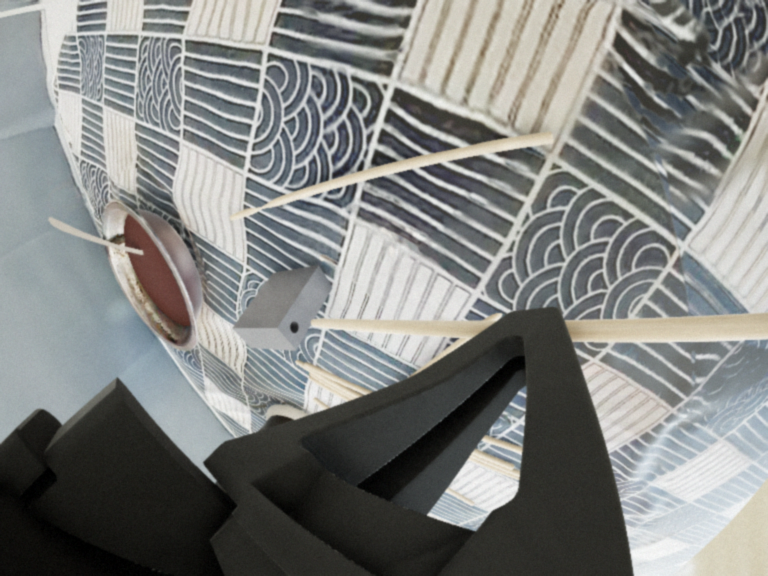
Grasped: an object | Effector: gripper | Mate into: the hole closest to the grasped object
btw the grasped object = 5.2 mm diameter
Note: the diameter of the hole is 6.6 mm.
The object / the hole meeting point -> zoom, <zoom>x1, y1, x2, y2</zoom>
<zoom>250, 280, 350, 380</zoom>
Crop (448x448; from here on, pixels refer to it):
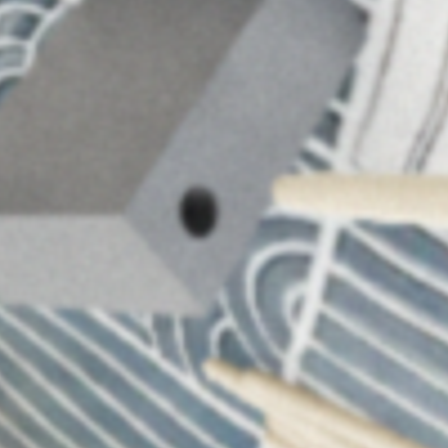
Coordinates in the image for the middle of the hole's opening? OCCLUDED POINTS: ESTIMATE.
(199, 211)
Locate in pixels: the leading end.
(283, 191)
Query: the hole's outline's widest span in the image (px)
53
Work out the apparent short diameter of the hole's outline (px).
38
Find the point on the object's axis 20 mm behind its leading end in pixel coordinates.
(363, 195)
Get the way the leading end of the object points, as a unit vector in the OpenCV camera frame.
[-0.61, 0.06, 0.79]
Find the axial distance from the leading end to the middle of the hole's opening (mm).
10
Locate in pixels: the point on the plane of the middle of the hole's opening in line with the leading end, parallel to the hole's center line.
(225, 192)
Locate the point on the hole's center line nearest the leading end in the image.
(257, 211)
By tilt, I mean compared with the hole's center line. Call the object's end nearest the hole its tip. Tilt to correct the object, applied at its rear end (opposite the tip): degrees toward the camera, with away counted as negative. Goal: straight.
-22°
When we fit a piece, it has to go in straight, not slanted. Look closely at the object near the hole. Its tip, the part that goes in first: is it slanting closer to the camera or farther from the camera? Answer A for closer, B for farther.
B
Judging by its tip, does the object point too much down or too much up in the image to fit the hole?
up
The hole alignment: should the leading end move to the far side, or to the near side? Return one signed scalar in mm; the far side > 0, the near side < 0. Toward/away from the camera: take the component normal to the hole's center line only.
-5
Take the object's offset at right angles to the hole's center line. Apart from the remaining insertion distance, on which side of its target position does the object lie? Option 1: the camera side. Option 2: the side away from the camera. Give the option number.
2
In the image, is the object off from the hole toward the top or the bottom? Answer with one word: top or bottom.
top
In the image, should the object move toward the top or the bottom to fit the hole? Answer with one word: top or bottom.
bottom
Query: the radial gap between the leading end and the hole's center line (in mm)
5
